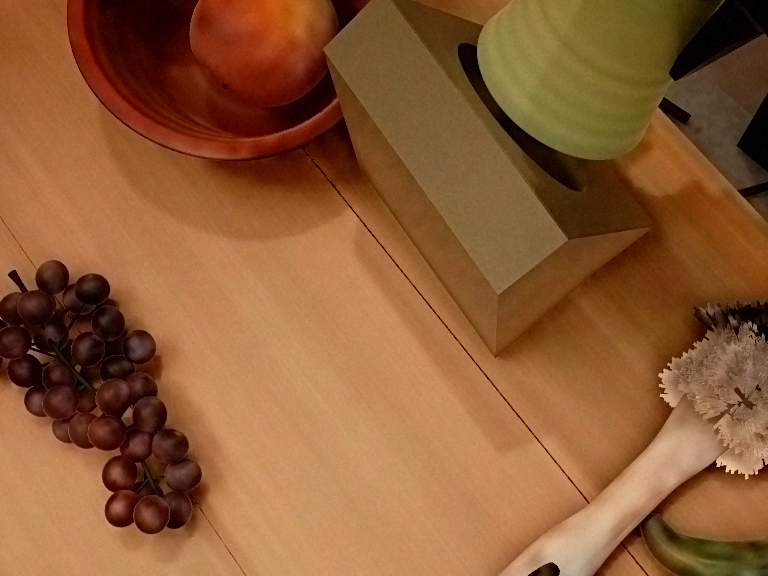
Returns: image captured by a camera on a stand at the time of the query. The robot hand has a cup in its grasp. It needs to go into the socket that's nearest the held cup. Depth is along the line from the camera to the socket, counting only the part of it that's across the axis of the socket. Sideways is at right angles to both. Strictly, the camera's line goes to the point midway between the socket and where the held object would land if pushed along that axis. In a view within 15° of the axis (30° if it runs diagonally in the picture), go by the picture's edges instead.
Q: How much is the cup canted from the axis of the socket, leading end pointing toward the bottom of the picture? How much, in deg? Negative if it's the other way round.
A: 9
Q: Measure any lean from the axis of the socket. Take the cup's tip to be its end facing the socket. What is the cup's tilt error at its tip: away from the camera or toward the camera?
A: The tip is off by 27° away from the camera.
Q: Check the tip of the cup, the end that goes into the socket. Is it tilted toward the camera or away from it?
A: Away from it
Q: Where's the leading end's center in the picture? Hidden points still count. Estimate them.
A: [562, 82]
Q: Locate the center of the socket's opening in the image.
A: [524, 116]
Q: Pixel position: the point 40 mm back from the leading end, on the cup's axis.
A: [616, 14]
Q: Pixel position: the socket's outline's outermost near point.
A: [506, 132]
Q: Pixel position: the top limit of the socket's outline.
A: [461, 43]
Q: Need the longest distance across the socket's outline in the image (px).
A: 192 px
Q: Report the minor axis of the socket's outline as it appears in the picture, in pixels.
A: 44 px
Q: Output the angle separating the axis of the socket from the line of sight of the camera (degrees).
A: 77 deg
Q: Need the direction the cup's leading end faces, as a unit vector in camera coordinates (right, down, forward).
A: [-0.38, 0.50, 0.78]
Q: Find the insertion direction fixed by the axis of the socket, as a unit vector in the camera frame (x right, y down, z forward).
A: [-0.70, 0.58, 0.42]
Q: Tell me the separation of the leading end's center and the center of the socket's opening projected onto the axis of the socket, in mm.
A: 21.4 mm
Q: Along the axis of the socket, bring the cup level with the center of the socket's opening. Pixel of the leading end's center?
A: [523, 116]
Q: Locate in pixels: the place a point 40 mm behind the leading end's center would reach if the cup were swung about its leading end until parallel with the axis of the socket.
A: [640, 15]
